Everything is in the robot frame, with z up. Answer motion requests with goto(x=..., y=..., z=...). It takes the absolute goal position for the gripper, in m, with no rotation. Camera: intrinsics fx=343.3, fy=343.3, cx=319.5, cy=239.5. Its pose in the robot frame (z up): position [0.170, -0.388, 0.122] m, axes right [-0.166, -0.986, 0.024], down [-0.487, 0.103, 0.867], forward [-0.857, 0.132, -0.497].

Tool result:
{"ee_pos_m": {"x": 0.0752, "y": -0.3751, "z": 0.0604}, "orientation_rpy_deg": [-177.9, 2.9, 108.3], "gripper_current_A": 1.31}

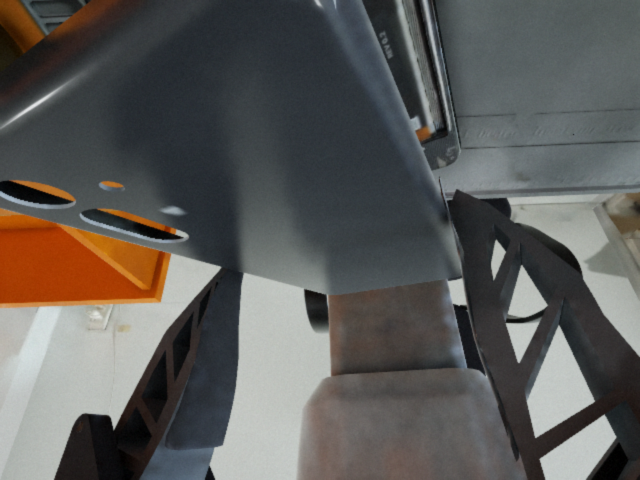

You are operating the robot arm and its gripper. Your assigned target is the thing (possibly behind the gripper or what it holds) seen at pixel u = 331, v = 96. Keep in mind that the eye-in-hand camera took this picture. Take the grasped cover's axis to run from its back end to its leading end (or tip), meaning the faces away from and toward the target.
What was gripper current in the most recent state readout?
1.31 A

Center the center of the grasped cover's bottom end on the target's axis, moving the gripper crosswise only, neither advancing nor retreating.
goto(x=0.0842, y=-0.3814, z=0.0604)
